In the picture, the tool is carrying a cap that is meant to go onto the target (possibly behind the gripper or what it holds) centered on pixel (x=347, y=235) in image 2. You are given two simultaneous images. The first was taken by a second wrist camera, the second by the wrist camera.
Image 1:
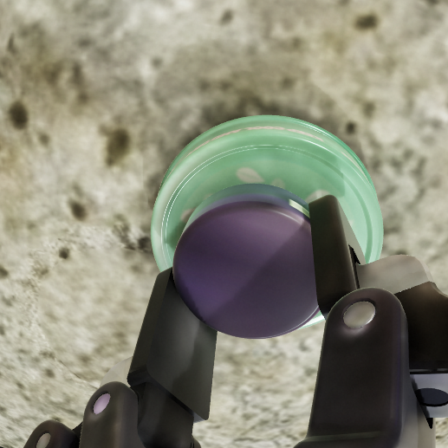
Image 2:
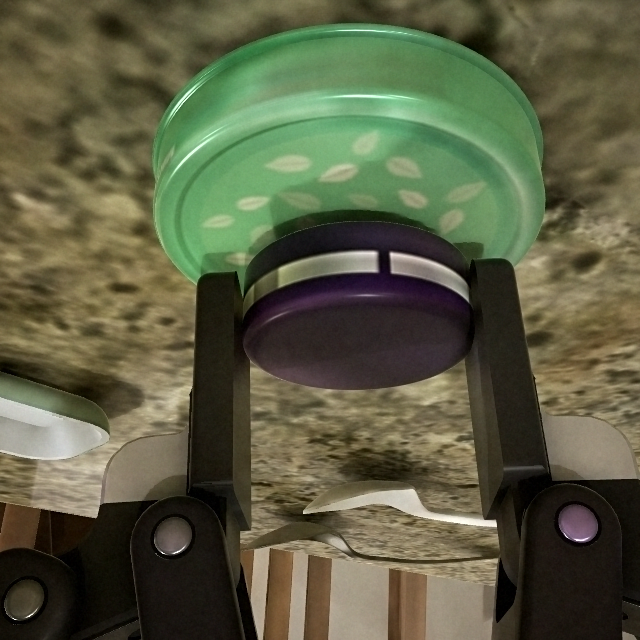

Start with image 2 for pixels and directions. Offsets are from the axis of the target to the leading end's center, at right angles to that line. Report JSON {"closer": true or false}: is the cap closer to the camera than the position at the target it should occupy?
{"closer": false}
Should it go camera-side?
Yes.
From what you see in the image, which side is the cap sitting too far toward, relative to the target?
The right
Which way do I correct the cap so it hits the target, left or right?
left
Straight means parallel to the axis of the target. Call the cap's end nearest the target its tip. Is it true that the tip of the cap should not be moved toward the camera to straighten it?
Yes
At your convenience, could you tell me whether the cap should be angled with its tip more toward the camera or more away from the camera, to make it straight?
Away
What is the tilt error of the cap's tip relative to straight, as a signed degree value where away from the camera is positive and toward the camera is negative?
-3.1°
